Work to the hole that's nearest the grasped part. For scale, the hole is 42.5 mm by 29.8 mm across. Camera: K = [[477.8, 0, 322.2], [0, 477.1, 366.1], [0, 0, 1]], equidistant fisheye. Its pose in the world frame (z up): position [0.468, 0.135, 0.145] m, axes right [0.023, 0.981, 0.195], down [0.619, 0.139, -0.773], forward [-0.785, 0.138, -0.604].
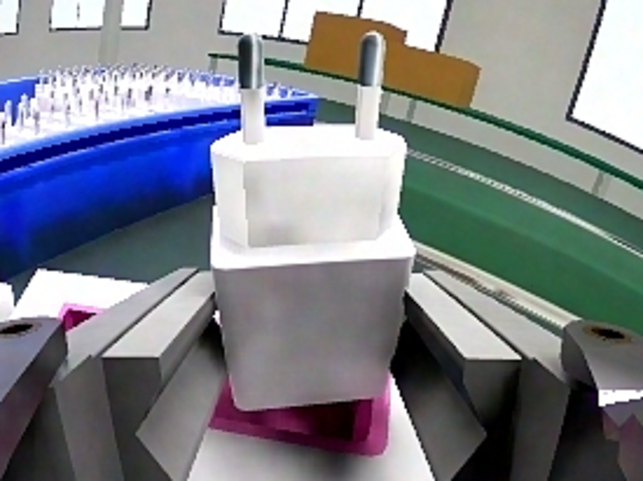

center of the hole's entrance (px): (295, 379)
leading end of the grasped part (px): (306, 367)
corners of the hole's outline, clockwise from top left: (230, 323), (377, 348), (368, 444), (203, 414)
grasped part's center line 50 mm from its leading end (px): (309, 189)
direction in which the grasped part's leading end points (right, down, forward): [-0.03, 0.65, 0.76]
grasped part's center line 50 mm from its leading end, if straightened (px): (331, 212)
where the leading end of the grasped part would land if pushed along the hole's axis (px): (304, 379)
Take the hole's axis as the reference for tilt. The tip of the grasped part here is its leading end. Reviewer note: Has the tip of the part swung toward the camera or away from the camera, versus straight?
The tip has swung 8° toward the camera.
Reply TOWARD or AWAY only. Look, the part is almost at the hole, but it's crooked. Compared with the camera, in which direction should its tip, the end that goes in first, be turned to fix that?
AWAY
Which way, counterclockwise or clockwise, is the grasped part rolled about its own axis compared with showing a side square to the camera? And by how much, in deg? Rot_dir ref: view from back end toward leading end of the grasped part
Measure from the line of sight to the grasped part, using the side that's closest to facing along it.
counterclockwise, 8°
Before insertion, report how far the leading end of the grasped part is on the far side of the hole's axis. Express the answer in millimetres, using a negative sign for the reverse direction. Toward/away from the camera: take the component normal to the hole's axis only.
0.5
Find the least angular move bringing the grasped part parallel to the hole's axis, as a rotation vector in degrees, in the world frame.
[-4, 8, 2]
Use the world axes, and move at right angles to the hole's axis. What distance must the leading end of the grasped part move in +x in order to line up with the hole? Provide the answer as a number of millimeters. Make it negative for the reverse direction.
0.3
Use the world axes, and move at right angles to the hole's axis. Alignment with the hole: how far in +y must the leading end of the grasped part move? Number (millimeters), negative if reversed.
-2.6
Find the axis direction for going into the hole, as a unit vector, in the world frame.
[-0.33, 0.08, -0.94]
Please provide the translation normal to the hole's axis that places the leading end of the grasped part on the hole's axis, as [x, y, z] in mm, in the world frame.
[0.3, -2.6, -0.3]
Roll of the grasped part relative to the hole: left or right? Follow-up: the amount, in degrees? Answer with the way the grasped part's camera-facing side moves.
right, 16°
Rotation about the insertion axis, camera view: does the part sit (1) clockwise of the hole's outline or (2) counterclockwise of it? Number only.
2
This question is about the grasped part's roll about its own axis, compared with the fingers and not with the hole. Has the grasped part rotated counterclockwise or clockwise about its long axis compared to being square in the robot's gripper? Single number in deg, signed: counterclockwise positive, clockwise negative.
8
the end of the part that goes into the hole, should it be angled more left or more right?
left
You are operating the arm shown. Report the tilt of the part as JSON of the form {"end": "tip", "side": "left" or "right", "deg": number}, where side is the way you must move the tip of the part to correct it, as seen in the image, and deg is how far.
{"end": "tip", "side": "left", "deg": 5}
